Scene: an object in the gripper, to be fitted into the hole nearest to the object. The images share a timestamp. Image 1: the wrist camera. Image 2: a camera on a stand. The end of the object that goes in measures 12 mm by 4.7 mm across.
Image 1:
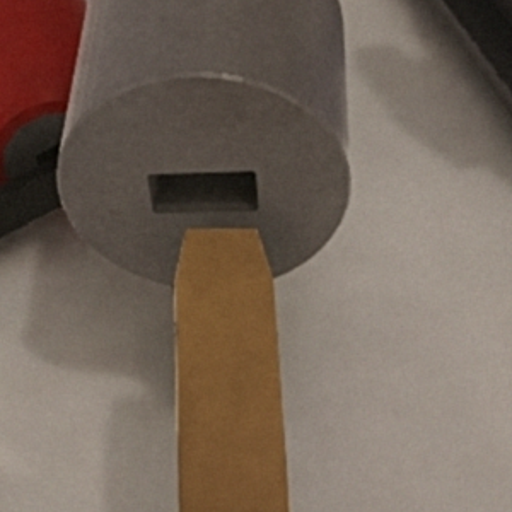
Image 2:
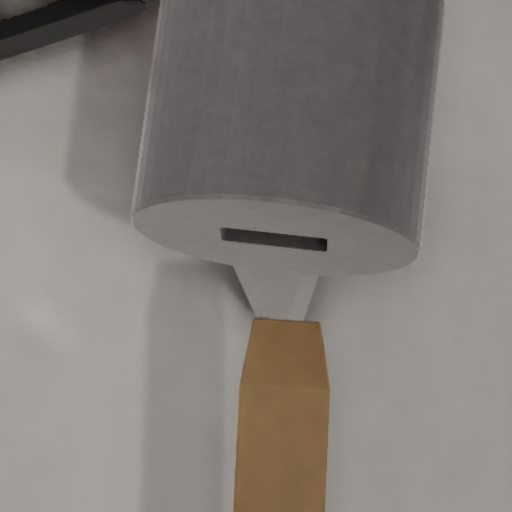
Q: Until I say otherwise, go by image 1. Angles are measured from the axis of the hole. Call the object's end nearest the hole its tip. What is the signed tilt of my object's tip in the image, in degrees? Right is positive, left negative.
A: -4°
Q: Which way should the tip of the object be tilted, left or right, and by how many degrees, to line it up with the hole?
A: Right, 4 degrees
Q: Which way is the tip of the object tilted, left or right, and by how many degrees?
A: Left, 4 degrees
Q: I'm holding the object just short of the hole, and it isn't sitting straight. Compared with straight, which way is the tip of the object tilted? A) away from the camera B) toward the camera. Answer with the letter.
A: B
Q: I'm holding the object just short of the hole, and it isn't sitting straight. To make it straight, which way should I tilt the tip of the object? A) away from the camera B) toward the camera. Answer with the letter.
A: A
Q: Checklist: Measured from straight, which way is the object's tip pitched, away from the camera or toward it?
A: The tip is pitched 7° toward the camera.
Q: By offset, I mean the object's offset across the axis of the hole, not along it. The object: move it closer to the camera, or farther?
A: Farther
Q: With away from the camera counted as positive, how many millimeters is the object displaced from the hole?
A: -5 mm
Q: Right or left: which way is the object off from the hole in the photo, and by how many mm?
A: Right, 3 mm
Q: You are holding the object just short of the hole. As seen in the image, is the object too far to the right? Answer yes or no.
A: Yes
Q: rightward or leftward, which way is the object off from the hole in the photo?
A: rightward
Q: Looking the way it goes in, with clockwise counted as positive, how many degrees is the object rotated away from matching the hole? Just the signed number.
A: +6
